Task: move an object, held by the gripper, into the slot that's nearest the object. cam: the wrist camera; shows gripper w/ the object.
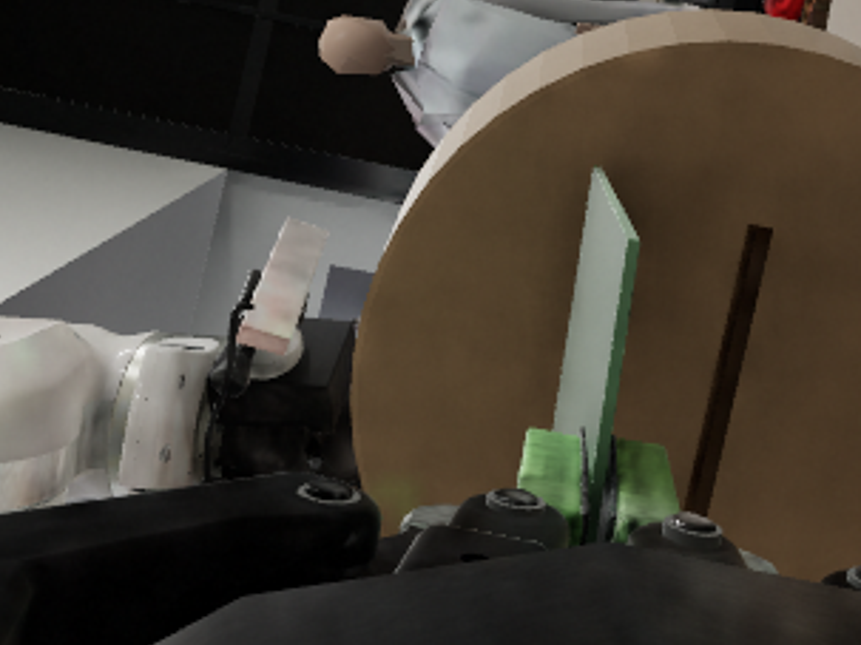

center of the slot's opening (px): (720, 405)
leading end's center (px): (567, 356)
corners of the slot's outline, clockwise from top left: (748, 223), (773, 228), (692, 581), (668, 576)
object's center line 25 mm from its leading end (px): (569, 386)
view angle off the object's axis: 12.3 degrees
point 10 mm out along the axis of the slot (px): (725, 428)
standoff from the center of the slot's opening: 12.2 mm
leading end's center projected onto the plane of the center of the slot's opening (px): (568, 331)
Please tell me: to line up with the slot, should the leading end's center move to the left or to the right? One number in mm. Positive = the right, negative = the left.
32.0
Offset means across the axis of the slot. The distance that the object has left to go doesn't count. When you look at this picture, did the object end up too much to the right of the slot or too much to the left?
left
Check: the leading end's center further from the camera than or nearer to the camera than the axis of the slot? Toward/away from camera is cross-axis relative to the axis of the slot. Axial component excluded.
nearer
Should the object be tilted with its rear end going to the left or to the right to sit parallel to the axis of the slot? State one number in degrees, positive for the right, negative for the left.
-2.9
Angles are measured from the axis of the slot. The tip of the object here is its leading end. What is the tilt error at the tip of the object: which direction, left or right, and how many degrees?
Left, 2.9°
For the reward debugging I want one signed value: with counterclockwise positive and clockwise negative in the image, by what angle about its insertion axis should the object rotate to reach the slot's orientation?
-2.6°
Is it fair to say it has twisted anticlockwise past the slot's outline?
Yes
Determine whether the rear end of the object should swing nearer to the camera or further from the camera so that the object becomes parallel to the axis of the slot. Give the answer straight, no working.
further
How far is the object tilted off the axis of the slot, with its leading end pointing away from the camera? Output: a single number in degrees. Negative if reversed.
13.6
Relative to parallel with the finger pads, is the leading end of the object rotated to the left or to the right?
left
